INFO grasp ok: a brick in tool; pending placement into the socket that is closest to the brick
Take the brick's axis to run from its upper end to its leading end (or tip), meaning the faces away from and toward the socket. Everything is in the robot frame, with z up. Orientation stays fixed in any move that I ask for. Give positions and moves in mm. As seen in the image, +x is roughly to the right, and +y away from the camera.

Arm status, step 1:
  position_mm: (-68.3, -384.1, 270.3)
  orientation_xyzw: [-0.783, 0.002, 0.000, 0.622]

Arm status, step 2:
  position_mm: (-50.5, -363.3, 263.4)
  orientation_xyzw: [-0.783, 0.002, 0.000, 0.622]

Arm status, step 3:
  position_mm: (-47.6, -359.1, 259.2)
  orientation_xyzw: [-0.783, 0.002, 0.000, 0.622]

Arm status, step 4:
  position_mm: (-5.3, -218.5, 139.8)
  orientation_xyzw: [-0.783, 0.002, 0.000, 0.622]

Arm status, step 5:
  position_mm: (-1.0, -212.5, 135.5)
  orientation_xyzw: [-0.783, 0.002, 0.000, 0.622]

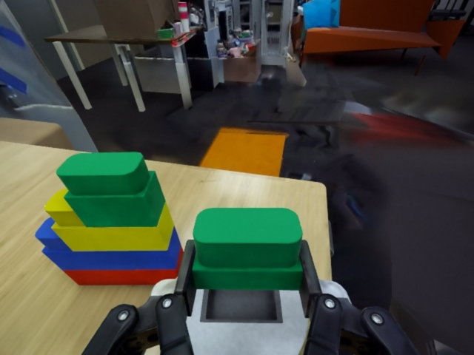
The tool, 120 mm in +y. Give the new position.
(-1.0, -92.5, 135.5)
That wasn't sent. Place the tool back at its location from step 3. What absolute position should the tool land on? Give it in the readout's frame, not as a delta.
(-47.6, -359.1, 259.2)
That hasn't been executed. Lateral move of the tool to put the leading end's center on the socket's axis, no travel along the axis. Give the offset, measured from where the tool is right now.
(-6.0, 14.4, 0.0)
